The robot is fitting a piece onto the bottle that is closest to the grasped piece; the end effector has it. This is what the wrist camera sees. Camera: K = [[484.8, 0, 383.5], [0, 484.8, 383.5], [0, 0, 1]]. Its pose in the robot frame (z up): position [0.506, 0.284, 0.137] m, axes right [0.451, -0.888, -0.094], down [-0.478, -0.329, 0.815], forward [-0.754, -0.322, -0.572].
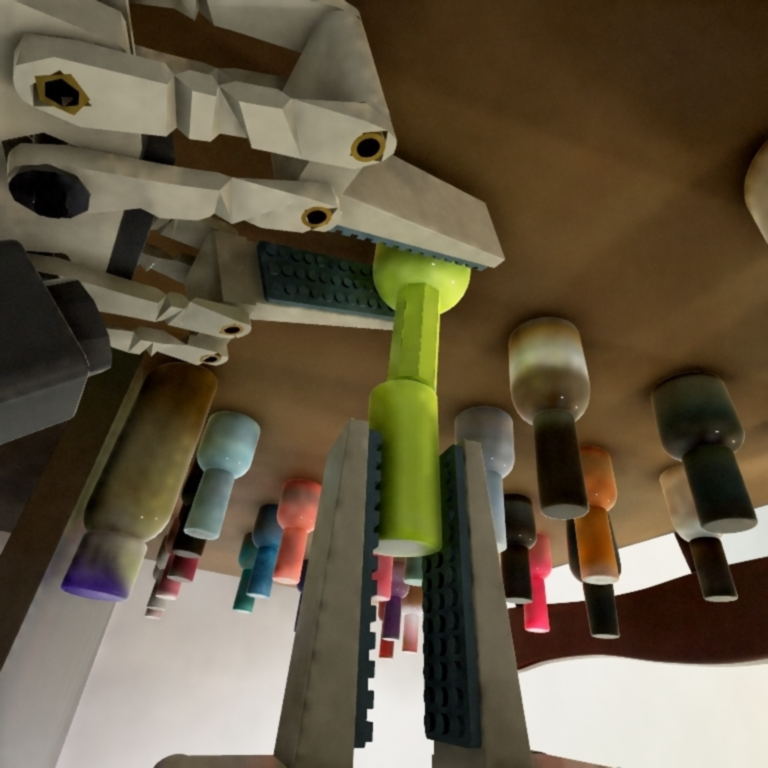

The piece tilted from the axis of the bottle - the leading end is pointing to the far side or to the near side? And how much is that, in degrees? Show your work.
If it were straight, the piece would be seen about 56° from end-on
It's seen about 60° from end-on
Its back end leans 60 - 56 = 4° to the far side, so its leading end points to the near side
Answer: 4 deg to the near side
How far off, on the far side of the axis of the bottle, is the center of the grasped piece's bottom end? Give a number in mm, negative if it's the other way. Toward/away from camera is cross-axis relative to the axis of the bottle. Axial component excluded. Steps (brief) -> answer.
Leading end at (403, 396), bottle at (411, 390)
Gap along the axis ≈ 3.1 mm
Pushed straight on, it lands at (404, 385)
Its miss has a component of 3.6 px to the near side
Scale that way ≈ 2.26 px/mm
Offset = 3.6 / 2.26 = 1.6 mm
Answer: -1.6
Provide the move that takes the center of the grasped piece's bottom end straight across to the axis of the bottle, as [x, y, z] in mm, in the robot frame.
[-0.6, -2.4, 0.0]
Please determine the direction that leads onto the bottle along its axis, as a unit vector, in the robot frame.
[0.00, 0.00, -1.00]
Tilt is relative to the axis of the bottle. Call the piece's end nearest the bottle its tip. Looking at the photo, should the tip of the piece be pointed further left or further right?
It should be pointed further right.
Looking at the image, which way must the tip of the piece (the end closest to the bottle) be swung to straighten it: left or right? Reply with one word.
right
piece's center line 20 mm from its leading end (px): (401, 472)
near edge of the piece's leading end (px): (404, 377)
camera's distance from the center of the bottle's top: 12.3 cm
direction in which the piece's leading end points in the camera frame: [0.04, -0.85, 0.52]
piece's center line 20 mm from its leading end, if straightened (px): (396, 470)
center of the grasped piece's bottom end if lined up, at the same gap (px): (410, 400)
